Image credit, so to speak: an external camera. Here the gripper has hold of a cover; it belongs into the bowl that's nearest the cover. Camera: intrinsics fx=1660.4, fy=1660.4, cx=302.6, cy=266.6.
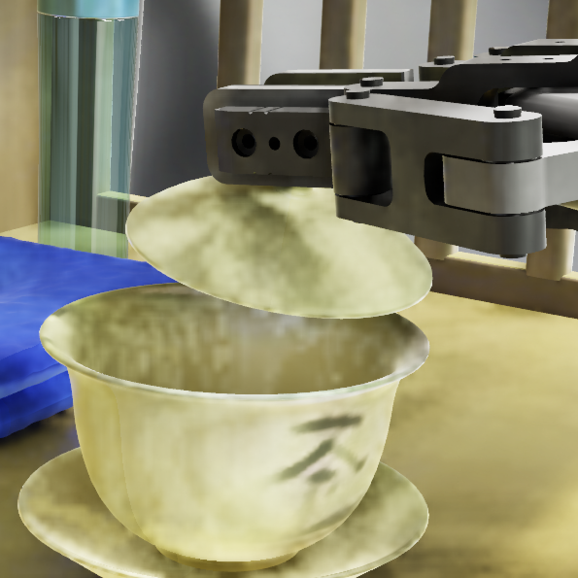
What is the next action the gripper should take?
Swing the cover's top 8 deg left and 9 deg to the far side, pivoting on its bottom. Shift the cover 9.8 mm left and 19.2 mm to the near side. Then push it straight in.
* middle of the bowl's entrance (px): (234, 334)
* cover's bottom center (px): (279, 250)
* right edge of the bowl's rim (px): (415, 342)
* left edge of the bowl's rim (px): (52, 326)
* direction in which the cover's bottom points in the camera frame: [-0.19, 0.91, 0.38]
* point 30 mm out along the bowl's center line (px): (239, 207)
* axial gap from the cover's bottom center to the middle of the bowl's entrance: 15.9 mm
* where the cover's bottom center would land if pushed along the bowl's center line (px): (276, 314)
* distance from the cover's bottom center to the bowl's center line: 21.6 mm
